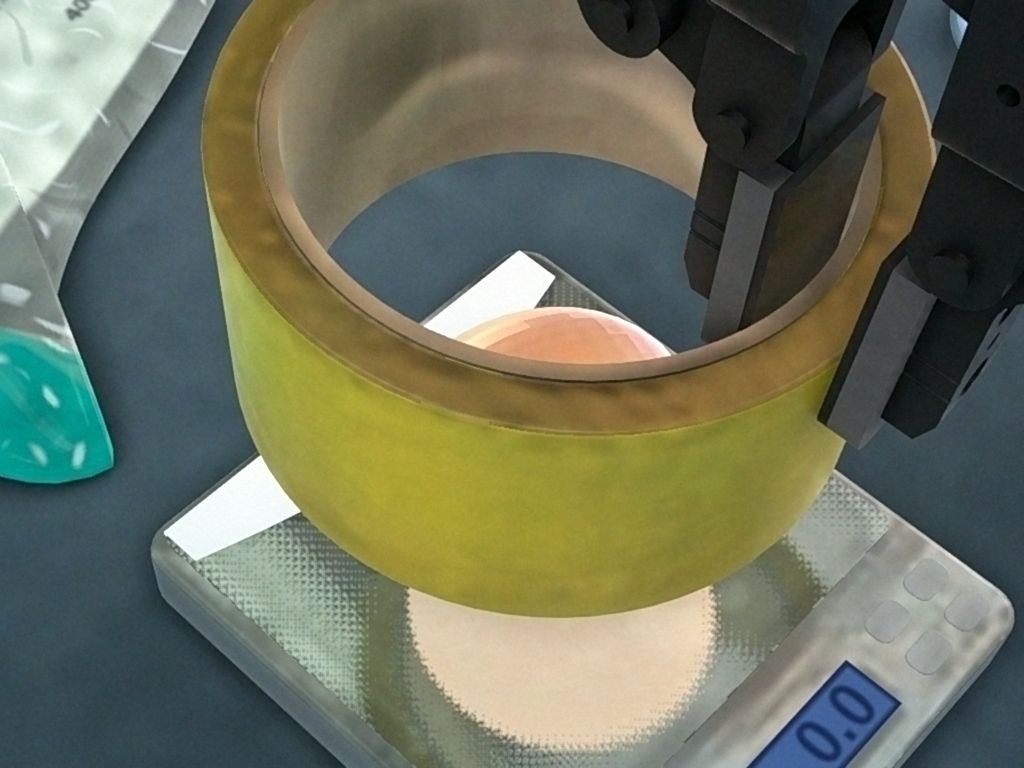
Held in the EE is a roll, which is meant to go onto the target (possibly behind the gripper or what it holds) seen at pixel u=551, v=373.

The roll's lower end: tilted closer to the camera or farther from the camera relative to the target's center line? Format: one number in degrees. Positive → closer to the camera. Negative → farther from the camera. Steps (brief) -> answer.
If it were straight, the roll would be seen about 36° from end-on
It's seen about 35° from end-on
Its back end leans 36 - 35 = 1° closer to the camera, so its lower end points farther from the camera
So: -1
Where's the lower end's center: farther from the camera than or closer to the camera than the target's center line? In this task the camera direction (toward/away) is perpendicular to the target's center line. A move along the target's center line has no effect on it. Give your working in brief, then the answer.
Lower end at (546, 338), target at (551, 373)
Gap along the axis ≈ 1.0 mm
Pushed straight on, it lands at (546, 341)
Its miss has a component of 30.7 px farther from the camera
Scale that way ≈ 4.96 px/mm
Offset = 30.7 / 4.96 = 6.2 mm
So: farther
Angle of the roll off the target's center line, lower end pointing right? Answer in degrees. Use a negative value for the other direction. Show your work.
Lower end at (546, 338)
50 mm back along its center line: (571, 132)
If it were straight, that would be at (571, 128)
The difference has a component of 0.1 px left
At about 7.15 px/mm, that's 0.1 / 7.15 = 0.0 mm
Its back end leans asin(0.0 / 50) = 0° that way
So: 0
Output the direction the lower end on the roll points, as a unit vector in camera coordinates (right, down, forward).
[-0.05, 0.55, 0.83]
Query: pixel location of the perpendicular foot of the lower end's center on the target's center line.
(552, 369)
